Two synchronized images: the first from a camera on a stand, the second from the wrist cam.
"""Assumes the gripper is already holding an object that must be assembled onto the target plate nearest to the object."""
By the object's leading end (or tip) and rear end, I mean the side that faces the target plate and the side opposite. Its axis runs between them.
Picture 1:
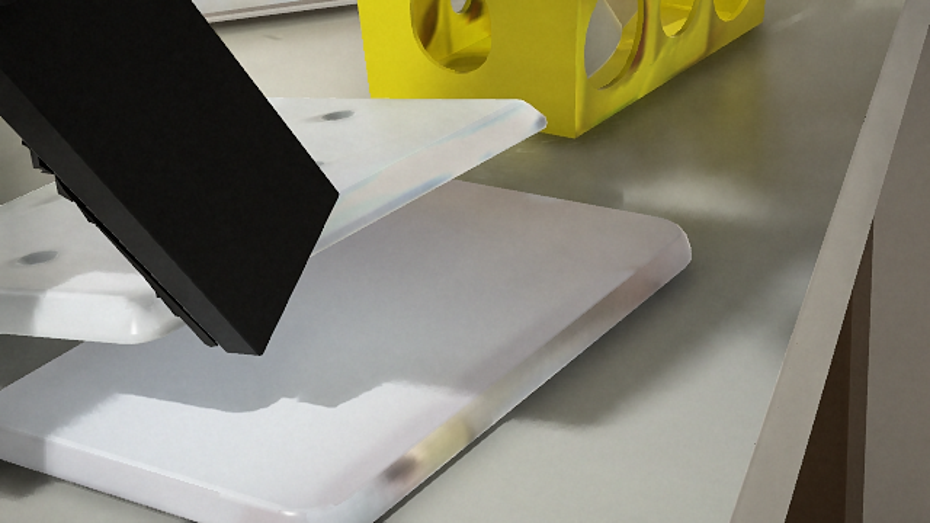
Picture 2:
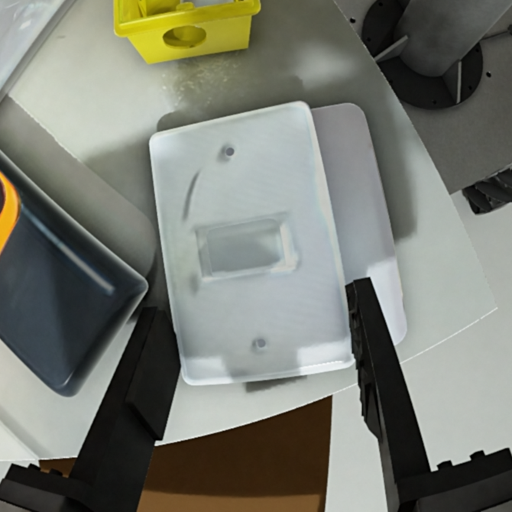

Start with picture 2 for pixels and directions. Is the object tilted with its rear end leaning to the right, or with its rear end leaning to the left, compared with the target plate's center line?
left
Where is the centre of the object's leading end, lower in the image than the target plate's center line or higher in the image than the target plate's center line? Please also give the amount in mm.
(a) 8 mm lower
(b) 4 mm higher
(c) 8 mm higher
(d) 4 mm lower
d
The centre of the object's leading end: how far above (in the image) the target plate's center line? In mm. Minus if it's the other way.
-4
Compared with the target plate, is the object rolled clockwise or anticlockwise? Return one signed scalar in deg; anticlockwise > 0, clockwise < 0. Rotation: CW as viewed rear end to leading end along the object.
0
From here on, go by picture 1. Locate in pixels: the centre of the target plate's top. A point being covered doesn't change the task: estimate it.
(357, 308)
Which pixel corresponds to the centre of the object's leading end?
(207, 216)
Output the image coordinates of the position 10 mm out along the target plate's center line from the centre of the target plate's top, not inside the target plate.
(353, 252)
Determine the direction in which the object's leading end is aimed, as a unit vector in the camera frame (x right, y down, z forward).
[0.16, 0.94, 0.31]
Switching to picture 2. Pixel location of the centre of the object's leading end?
(247, 246)
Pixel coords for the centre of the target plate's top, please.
(318, 236)
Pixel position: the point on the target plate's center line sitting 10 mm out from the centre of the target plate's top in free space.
(322, 235)
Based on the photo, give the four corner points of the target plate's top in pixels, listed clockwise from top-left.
(220, 124), (361, 99), (409, 342), (262, 376)
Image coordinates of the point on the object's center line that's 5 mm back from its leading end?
(245, 247)
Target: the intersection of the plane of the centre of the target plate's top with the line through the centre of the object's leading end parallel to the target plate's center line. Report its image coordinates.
(248, 246)
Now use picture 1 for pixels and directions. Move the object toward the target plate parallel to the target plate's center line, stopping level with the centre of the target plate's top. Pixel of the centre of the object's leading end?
(213, 272)
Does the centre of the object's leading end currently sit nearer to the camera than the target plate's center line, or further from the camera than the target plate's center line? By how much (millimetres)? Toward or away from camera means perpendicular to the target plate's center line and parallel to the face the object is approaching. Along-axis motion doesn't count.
20 mm further
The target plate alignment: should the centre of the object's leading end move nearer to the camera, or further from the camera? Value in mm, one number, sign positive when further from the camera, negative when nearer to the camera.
-20
